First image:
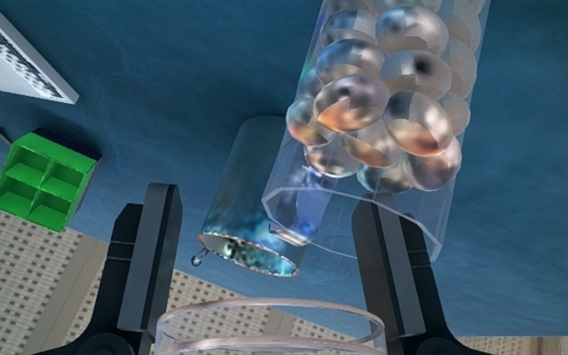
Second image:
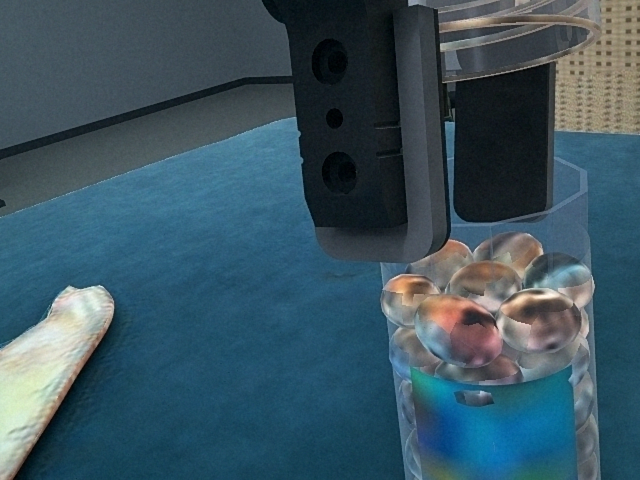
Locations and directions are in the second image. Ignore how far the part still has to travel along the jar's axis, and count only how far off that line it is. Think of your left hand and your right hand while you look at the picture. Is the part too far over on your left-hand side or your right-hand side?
It's too far over on the left-hand side.

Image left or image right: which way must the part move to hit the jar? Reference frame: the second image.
Image right

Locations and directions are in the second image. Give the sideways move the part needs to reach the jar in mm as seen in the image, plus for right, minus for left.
+3.5 mm

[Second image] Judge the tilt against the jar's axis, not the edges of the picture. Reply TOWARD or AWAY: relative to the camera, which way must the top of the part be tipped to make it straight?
TOWARD

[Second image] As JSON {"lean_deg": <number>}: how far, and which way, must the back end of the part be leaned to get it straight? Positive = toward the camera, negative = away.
{"lean_deg": 18}

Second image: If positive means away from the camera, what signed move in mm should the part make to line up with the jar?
+11.0 mm

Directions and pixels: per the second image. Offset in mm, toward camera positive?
11.0 mm
